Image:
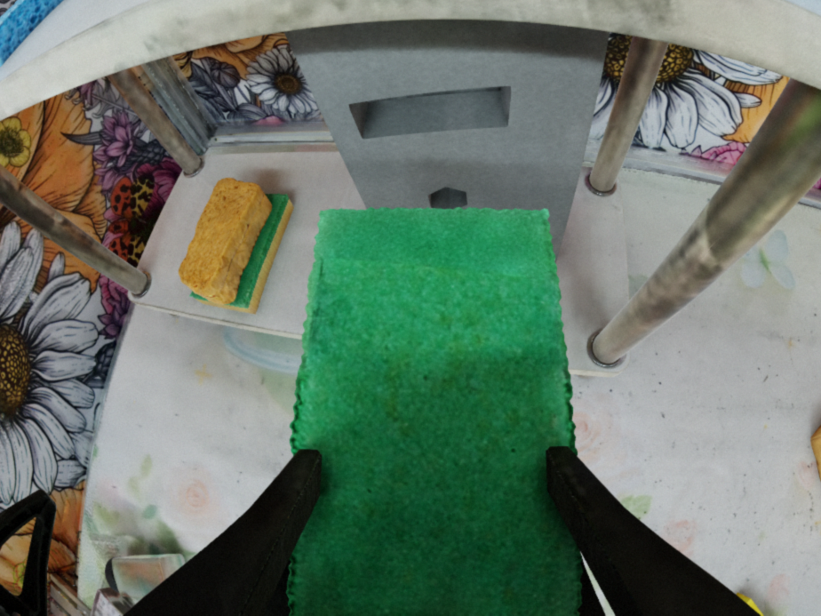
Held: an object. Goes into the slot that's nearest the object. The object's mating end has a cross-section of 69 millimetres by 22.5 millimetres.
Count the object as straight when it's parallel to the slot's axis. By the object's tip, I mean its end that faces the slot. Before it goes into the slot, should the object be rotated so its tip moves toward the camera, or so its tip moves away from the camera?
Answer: It should be rotated so its tip moves toward the camera.
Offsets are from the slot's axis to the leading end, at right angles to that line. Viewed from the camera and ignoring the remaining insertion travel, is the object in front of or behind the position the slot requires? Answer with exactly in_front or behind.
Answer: in_front
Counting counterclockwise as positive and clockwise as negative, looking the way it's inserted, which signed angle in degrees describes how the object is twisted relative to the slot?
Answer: -7°
